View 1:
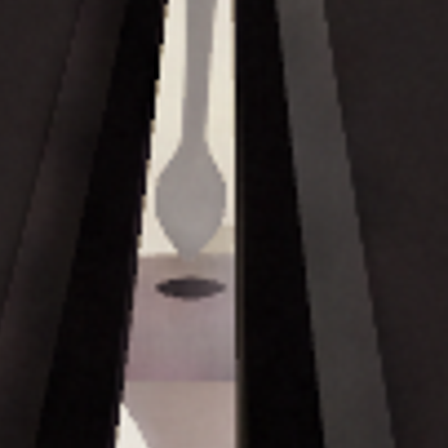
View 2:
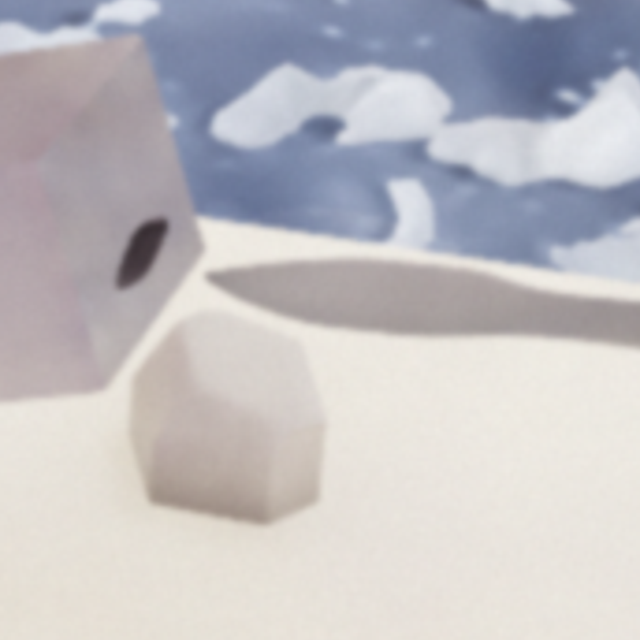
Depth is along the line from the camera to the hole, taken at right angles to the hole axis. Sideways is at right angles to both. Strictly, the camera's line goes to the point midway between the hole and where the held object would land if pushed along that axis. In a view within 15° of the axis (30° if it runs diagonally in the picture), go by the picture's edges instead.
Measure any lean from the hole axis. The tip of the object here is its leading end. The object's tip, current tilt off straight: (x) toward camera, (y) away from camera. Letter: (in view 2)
y
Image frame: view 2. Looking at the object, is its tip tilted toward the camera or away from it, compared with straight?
away
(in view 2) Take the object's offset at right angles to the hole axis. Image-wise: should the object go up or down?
Up
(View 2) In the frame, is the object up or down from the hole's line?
It's down from the line in the frame.
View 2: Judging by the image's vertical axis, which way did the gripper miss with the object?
Down
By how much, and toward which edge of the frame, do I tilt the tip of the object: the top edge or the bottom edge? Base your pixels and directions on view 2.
12° toward the bottom edge
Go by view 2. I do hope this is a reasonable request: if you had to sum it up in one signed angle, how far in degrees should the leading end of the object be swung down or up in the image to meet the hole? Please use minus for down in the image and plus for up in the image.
-12°
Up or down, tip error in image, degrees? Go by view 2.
Up 12°
